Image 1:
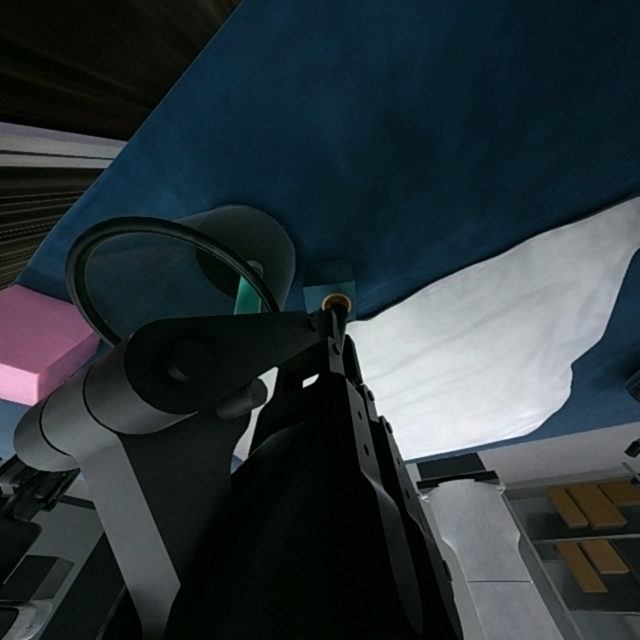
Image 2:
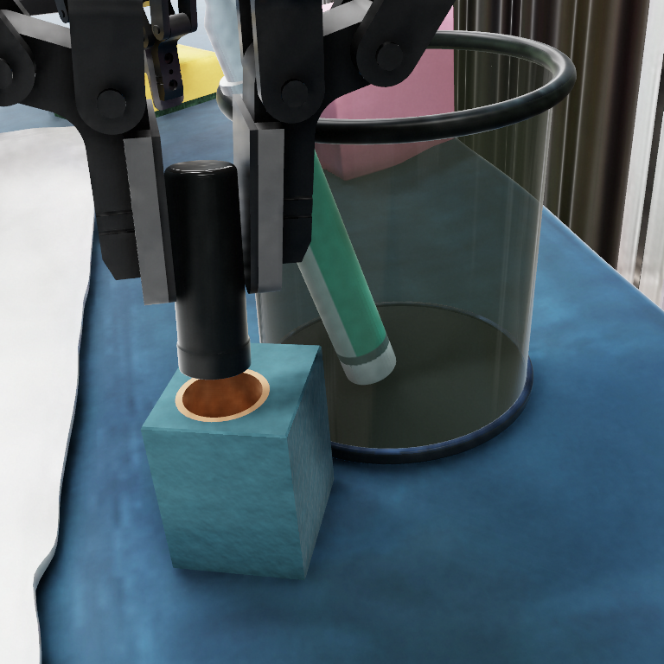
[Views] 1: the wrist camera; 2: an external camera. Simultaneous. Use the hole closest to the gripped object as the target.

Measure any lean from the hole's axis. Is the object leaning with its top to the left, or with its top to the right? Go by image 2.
Top to the right
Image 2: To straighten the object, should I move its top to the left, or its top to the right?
Top to the left
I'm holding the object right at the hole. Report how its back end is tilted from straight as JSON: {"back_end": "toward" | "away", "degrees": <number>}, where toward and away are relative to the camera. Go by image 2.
{"back_end": "away", "degrees": 9}
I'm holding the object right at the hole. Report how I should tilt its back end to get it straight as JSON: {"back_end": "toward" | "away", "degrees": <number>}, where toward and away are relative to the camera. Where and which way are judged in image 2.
{"back_end": "toward", "degrees": 9}
